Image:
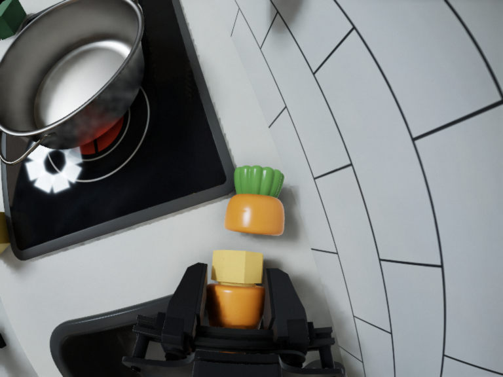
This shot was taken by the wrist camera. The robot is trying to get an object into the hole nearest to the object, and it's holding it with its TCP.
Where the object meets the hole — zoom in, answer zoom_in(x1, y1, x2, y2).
zoom_in(150, 180, 320, 350)
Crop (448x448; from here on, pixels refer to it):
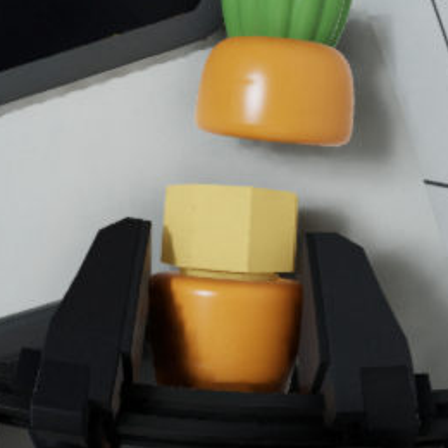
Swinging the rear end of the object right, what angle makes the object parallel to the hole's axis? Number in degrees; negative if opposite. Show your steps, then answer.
Leading end at [233, 192]
30 mm back along its center line: [225, 319]
If it were straight, that would be at [221, 313]
The difference has a component of 5.2 px right
At about 4.33 px/mm, that's 5.2 / 4.33 = 1.2 mm
Its rear end leans asin(1.2 / 30) = 2° that way, so its leading end points left
Final answer: -2
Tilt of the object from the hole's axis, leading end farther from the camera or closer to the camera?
Farther
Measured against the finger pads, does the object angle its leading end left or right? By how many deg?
0°
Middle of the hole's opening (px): [271, 139]
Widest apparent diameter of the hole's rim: 132 px
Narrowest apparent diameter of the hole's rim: 4 px
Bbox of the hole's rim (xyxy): [206, 131, 337, 145]
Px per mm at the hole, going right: 4.3
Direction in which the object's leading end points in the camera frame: [0.05, -0.93, 0.36]
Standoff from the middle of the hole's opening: 13.2 mm
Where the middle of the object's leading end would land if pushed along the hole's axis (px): [239, 135]
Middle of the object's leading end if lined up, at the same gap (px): [266, 194]
